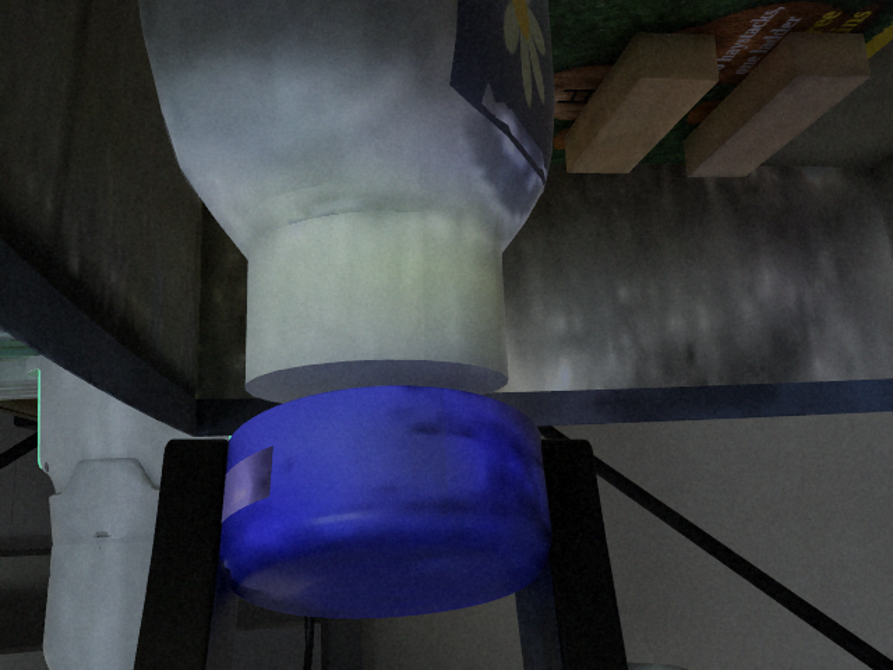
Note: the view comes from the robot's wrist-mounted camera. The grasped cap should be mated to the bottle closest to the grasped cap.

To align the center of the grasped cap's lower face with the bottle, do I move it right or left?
left
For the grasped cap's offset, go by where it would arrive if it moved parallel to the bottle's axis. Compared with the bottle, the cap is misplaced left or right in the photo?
Right
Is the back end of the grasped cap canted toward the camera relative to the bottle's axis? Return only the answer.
yes
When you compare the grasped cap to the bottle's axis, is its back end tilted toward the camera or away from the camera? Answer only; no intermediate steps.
toward
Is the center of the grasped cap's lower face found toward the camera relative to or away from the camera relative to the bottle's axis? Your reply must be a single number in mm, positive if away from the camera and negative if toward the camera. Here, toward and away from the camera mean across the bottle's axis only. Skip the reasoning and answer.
-6.6
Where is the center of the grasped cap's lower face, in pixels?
[385, 450]
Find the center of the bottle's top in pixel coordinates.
[378, 387]
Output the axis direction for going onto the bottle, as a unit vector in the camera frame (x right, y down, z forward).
[-0.04, -0.97, 0.24]
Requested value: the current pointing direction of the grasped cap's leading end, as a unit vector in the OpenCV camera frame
[-0.06, -0.86, 0.51]
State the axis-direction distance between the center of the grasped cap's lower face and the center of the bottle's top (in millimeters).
9.5
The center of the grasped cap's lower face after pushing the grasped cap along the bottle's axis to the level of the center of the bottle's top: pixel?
[383, 378]
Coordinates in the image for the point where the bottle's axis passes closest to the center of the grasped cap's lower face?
[380, 456]
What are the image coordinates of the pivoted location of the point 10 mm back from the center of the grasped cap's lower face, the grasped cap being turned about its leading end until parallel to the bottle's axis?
[387, 530]
